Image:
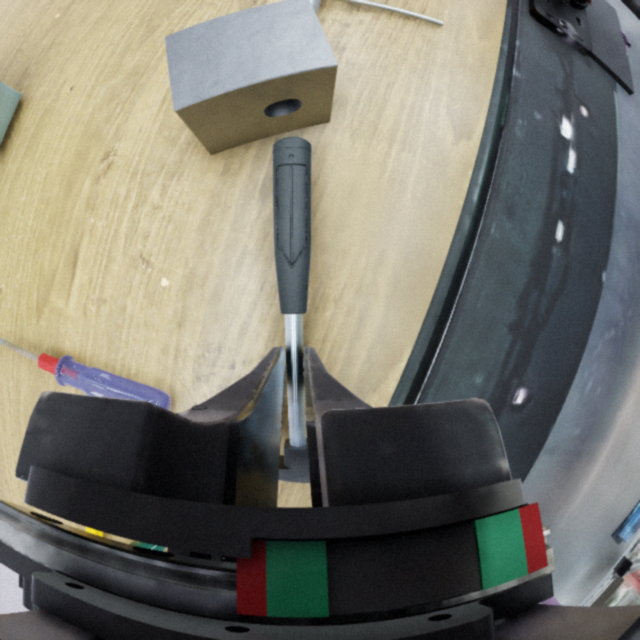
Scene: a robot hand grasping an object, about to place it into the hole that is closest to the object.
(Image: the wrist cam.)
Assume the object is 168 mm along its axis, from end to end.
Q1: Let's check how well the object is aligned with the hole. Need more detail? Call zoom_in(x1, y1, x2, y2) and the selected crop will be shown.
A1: zoom_in(170, 40, 390, 260)
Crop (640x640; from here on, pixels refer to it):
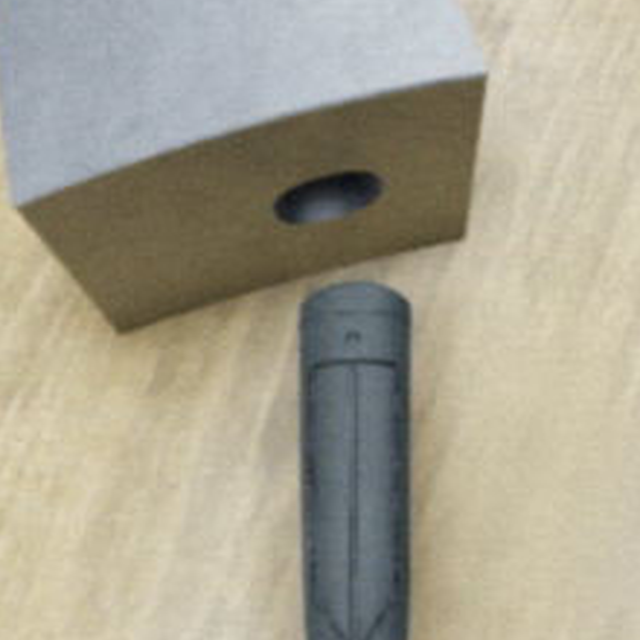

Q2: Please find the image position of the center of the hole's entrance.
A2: (328, 198)

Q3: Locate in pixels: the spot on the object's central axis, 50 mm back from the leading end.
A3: (354, 586)

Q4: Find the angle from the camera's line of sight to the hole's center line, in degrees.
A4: 59 degrees

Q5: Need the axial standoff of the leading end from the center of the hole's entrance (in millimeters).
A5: 20 mm

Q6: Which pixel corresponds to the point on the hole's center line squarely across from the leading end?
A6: (356, 292)

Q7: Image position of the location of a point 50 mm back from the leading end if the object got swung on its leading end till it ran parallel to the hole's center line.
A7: (436, 576)

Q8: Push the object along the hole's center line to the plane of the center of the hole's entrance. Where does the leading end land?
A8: (327, 203)

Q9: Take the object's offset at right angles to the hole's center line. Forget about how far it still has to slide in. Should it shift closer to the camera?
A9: Yes

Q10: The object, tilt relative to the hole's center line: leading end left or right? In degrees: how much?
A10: right, 15 degrees

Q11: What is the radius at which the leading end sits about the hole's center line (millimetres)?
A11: 2 mm
